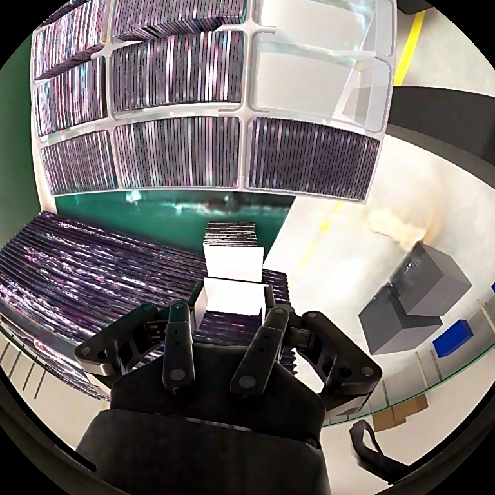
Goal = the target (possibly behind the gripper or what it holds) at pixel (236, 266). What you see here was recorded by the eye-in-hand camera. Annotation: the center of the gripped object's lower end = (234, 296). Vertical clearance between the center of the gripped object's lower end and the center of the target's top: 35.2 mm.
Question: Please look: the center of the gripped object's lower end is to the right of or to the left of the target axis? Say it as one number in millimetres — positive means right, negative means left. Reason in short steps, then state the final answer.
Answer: Leading end at (234, 296), target at (236, 266)
Gap along the axis ≈ 35.2 mm
Pushed straight on, it lands at (237, 266)
Its miss has a component of 0.5 px right
Scale that way ≈ 1.08 px/mm
Offset = 0.5 / 1.08 = 0.5 mm
Final answer: 0.5

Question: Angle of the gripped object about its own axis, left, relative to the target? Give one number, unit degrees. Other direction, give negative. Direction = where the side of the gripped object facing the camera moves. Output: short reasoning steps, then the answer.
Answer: Across its leading end, its midline runs from (204, 293) to (263, 299)
Matched to the target, that would run from (204, 295) to (263, 297)
So it's rolled about 8° right
Final answer: -8

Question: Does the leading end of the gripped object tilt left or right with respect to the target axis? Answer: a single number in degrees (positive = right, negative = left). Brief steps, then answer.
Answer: Leading end at (234, 296)
10 mm back along its center line: (233, 307)
If it were straight, that would be at (233, 306)
The difference has a component of 0.2 px right
At about 1.29 px/mm, that's 0.2 / 1.29 = 0.2 mm
Its back end leans asin(0.2 / 10) = 1° that way, so its leading end points left
Final answer: -1

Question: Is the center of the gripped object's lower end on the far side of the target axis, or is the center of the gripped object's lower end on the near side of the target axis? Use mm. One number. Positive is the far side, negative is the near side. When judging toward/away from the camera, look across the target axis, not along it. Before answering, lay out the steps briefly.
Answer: Leading end at (234, 296), target at (236, 266)
Gap along the axis ≈ 35.2 mm
Pushed straight on, it lands at (237, 266)
Its miss has a component of 0.8 px to the far side
Scale that way ≈ 0.79 px/mm
Offset = 0.8 / 0.79 = 1.0 mm
Final answer: 1.0

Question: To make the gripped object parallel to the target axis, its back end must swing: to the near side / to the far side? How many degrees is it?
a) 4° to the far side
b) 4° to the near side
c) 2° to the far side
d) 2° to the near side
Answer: b
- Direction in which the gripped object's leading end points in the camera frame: [0.03, -0.66, 0.75]
